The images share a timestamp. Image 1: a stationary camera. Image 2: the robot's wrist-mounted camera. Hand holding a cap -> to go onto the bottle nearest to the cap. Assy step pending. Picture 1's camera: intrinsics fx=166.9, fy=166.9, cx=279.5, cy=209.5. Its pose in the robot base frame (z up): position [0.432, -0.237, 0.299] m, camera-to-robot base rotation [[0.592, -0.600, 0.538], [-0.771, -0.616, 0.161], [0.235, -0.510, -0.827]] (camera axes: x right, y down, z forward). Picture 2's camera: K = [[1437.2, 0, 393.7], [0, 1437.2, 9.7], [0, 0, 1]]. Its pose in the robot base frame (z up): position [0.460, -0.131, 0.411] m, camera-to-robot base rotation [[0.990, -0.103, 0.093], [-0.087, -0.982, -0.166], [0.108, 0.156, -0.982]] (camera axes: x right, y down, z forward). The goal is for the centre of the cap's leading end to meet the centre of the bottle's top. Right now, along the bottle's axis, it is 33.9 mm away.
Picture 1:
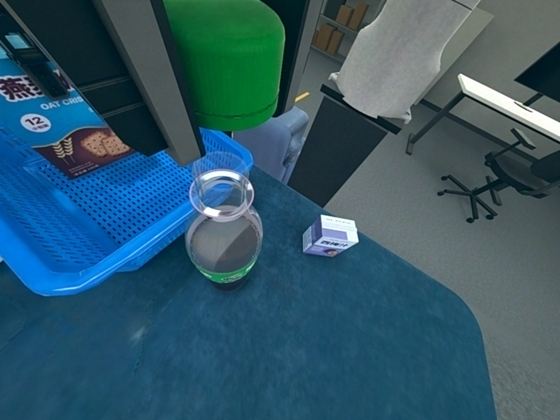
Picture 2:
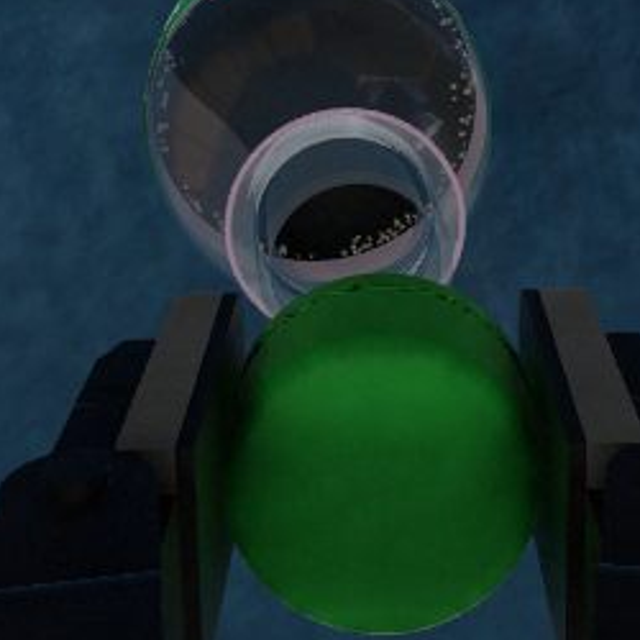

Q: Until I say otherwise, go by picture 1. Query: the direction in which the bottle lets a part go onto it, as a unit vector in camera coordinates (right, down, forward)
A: [-0.24, 0.51, 0.83]

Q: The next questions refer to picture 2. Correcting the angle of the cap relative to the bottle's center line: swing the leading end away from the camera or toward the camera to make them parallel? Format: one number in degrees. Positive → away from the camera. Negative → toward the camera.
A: -1

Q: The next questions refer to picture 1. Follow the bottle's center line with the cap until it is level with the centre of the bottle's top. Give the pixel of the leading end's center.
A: (227, 175)

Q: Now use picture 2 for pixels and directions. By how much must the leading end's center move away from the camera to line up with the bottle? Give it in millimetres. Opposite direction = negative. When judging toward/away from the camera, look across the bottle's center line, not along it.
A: -4

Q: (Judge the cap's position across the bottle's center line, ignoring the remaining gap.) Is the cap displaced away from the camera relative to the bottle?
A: Yes

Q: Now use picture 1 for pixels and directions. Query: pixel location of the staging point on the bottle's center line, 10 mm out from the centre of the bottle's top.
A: (220, 152)

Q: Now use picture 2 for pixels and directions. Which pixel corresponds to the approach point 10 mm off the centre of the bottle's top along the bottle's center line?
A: (362, 295)

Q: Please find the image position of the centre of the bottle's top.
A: (355, 267)

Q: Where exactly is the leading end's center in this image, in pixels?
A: (382, 414)

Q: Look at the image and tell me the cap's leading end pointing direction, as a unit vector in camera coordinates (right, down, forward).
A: [-0.01, -0.16, 0.99]

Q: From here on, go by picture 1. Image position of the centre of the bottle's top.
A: (221, 170)

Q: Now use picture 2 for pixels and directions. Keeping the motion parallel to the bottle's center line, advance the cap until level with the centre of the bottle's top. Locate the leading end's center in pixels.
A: (355, 298)

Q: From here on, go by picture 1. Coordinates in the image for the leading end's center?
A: (224, 95)

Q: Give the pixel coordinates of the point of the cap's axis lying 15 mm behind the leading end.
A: (215, 19)
